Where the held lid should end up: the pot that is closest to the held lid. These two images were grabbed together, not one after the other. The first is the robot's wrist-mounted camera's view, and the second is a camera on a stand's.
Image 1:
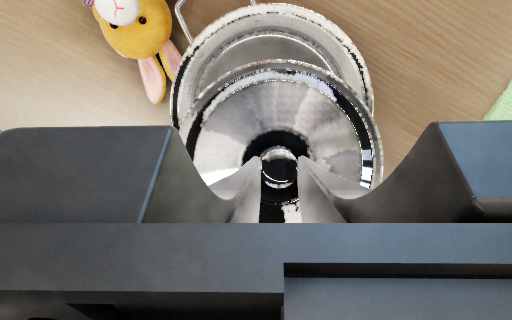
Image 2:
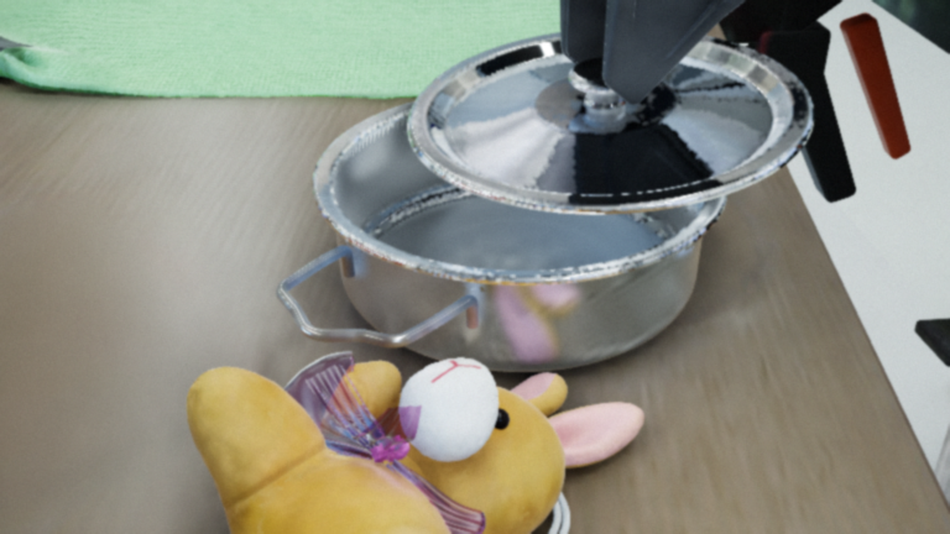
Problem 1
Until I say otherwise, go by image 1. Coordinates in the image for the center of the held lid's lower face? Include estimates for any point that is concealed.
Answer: [277, 165]

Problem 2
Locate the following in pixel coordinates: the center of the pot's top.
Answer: [271, 111]

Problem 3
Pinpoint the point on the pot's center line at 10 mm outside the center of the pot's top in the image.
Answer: [272, 112]

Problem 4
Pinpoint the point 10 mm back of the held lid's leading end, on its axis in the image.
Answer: [278, 168]

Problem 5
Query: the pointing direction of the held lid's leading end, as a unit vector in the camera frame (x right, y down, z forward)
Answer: [0.01, -0.10, 1.00]

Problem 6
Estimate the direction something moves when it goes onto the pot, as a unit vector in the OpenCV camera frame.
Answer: [0.01, -0.18, 0.98]

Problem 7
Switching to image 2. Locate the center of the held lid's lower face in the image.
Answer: [605, 116]

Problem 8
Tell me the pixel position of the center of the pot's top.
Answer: [518, 166]

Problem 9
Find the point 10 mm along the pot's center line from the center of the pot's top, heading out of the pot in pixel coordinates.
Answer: [519, 128]

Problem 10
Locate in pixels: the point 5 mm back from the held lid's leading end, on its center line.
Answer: [605, 97]

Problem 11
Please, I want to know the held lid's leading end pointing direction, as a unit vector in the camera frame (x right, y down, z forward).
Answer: [0.09, 0.82, 0.57]

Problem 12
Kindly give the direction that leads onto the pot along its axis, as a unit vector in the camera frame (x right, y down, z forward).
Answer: [0.01, 0.84, 0.54]

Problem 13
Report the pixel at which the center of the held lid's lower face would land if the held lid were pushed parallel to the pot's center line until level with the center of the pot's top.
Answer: [603, 142]

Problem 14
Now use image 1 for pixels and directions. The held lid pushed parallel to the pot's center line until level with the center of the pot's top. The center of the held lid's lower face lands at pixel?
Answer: [276, 163]

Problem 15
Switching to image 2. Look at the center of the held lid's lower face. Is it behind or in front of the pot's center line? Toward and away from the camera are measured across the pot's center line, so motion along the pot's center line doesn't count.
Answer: Behind

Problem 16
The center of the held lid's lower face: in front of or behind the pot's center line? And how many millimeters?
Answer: Behind, 15.0 mm

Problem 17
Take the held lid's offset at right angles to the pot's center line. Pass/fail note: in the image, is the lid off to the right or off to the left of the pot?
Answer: Off to the right

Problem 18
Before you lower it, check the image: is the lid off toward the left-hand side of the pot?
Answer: No

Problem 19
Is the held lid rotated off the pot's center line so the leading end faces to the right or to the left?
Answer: Right

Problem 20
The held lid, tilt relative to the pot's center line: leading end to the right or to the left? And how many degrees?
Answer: Right, 4°

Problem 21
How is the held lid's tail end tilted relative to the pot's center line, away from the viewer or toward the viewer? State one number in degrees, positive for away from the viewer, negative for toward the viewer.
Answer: -3

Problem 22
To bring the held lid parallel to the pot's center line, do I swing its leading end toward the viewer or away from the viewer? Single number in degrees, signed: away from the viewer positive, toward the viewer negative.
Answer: -3

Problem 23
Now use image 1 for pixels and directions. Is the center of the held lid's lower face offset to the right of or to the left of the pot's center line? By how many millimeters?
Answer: Right, 2.9 mm
